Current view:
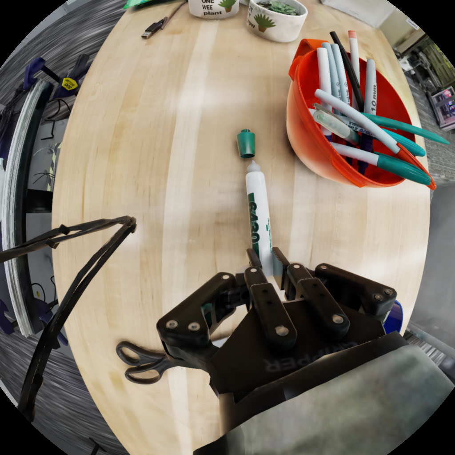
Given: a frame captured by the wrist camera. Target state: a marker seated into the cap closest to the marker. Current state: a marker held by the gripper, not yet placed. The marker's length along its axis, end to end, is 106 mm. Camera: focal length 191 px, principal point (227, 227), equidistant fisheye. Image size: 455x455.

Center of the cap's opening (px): (247, 156)
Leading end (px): (252, 160)
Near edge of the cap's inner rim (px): (247, 153)
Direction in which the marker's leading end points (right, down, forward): [-0.07, -0.99, 0.12]
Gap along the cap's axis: 5.9 mm
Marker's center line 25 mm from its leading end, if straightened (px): (254, 185)
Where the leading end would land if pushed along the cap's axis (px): (252, 154)

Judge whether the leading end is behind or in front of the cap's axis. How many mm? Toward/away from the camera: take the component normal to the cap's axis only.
Hard to tell from this view: probably between 8.0 mm in front and 6.0 mm behind. I'd look again from closer, or from another side.

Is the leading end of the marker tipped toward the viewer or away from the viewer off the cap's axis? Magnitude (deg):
10 degrees away

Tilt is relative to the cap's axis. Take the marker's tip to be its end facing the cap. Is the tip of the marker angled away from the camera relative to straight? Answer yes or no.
yes

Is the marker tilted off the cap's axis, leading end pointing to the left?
Yes

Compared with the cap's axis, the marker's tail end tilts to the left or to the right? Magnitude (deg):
2 degrees right
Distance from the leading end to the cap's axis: 6.4 mm
